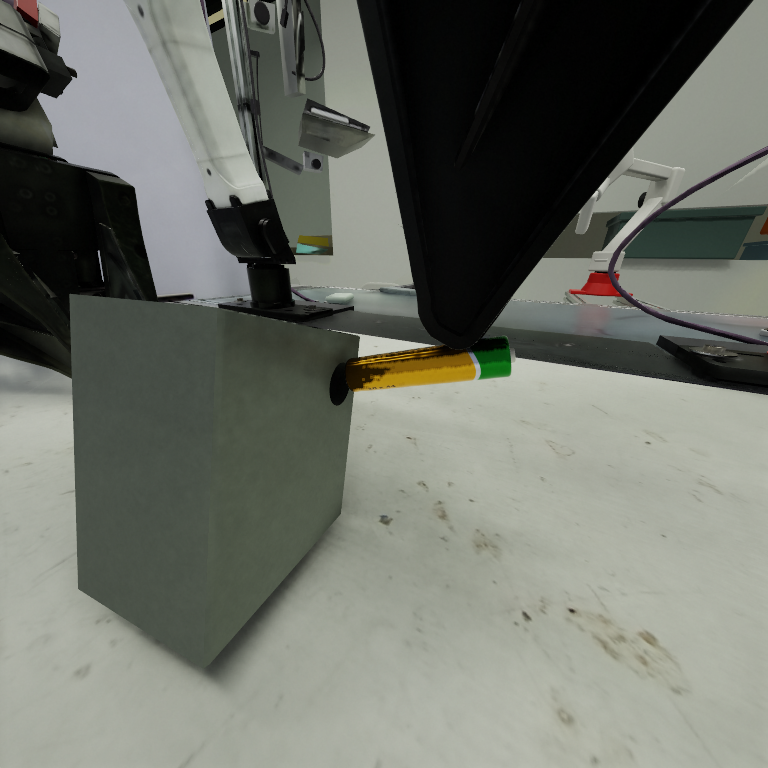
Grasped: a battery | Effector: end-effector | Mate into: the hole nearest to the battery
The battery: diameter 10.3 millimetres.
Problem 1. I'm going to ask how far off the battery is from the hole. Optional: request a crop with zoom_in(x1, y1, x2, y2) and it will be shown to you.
zoom_in(300, 260, 490, 450)
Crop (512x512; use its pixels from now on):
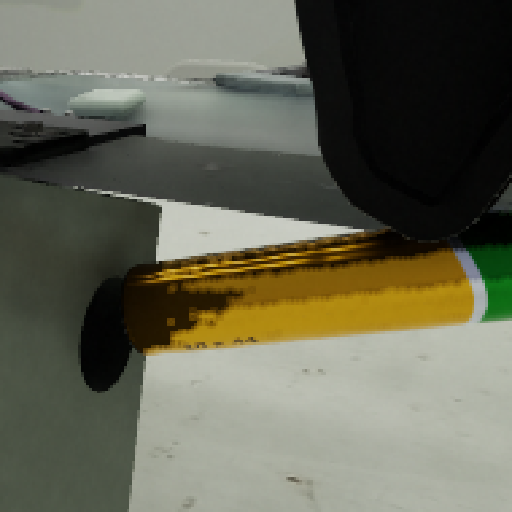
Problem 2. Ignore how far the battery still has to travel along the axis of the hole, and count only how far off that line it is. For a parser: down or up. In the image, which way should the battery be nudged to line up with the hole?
down
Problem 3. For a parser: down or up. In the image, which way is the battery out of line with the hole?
up
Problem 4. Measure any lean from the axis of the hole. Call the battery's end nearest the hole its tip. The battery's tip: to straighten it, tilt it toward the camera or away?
Toward, by 4°.
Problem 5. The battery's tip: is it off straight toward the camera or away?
Away, by 4°.
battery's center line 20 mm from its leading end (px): (316, 289)
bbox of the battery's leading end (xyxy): [116, 265, 161, 356]
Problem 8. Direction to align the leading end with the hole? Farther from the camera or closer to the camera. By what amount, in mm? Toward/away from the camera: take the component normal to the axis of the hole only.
0.9 mm closer
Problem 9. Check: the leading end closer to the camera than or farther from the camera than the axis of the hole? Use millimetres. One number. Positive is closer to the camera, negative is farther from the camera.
-0.9
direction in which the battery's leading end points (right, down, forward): [-0.93, 0.10, 0.36]
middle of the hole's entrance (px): (109, 334)
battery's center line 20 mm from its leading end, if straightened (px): (317, 339)
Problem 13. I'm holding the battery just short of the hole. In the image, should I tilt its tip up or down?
Up
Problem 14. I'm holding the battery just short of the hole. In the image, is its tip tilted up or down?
Down
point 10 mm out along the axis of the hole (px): (193, 349)
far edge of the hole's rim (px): (134, 337)
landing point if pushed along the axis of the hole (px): (118, 307)
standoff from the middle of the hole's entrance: 2.7 mm
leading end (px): (140, 311)
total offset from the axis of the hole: 3.2 mm
